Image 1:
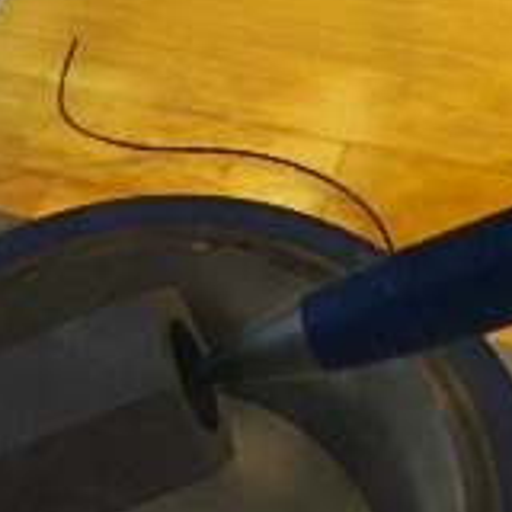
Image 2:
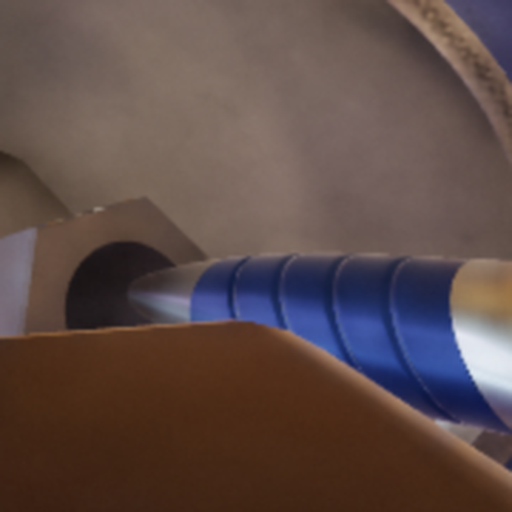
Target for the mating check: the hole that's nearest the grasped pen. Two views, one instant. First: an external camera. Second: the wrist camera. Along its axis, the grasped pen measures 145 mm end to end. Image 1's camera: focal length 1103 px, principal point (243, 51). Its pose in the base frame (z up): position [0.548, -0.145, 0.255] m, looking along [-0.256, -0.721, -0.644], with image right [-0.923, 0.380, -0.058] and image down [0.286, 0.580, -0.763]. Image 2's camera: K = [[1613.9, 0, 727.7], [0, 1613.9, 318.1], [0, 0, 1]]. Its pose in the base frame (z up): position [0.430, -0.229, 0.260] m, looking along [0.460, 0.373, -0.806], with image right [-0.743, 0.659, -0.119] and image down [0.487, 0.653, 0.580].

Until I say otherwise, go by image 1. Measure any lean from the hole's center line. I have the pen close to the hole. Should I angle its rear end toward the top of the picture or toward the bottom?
Top
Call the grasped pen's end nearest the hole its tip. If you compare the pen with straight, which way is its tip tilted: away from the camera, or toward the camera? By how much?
Away from the camera, 14 degrees
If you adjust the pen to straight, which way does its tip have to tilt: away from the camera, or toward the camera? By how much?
Toward the camera, 14 degrees
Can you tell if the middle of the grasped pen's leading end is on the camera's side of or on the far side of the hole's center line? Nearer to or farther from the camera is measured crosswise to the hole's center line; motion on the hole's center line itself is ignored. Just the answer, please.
far side
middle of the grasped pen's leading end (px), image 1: (206, 371)
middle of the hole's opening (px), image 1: (195, 375)
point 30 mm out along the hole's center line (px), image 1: (459, 272)
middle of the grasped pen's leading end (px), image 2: (141, 293)
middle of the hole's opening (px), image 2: (132, 316)
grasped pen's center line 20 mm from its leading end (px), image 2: (281, 315)
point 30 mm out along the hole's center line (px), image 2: (356, 256)
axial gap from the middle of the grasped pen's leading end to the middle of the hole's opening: 0.8 mm
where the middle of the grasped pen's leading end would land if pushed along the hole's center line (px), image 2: (136, 295)
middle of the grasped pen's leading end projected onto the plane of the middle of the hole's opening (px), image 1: (199, 374)
